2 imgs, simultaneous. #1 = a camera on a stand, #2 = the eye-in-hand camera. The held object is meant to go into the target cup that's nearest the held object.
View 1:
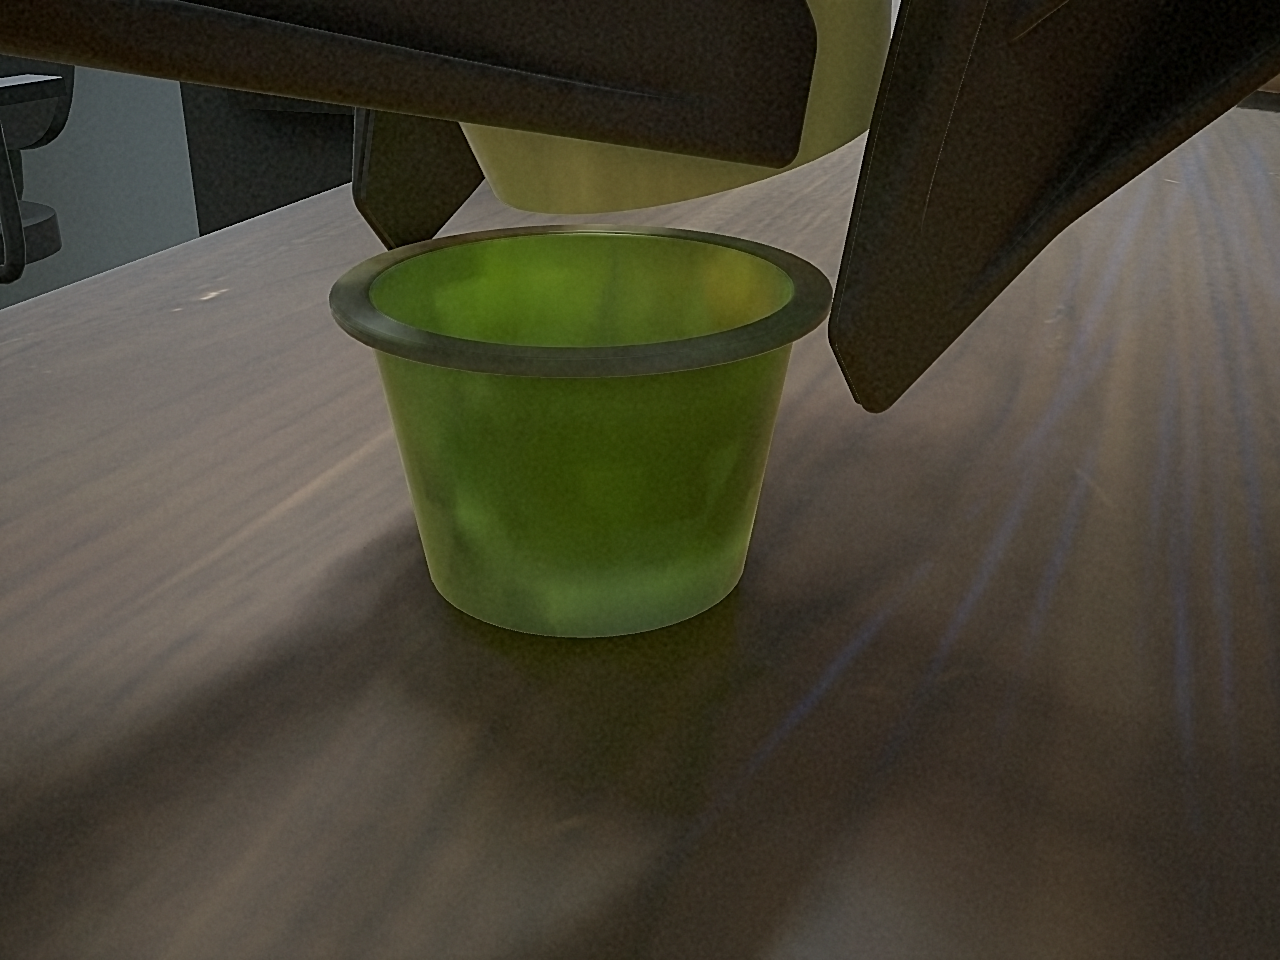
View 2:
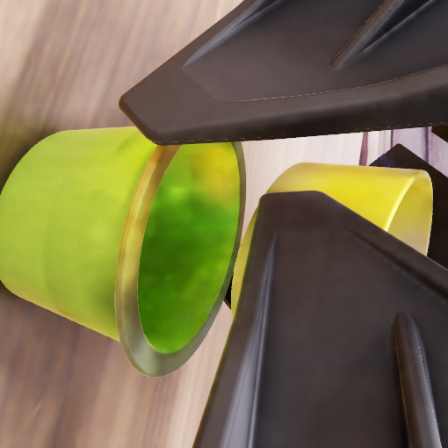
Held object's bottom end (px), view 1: (686, 140)
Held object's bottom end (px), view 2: (284, 250)

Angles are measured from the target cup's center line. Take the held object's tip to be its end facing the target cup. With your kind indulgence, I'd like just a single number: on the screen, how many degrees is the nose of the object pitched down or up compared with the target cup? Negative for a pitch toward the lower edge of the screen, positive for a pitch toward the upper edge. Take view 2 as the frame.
+9°
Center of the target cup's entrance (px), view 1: (582, 280)
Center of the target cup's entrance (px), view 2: (200, 235)
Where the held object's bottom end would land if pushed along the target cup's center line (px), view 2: (220, 239)
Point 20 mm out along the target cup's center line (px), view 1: (579, 98)

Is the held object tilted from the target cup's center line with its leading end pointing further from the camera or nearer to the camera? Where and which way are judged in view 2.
Further

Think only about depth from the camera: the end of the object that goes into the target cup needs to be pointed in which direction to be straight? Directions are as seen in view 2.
Toward the camera

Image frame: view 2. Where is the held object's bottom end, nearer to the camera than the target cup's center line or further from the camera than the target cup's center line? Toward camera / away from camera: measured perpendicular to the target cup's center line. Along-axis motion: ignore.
Further
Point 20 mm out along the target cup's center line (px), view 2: (288, 249)
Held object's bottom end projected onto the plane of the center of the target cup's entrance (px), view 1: (684, 290)
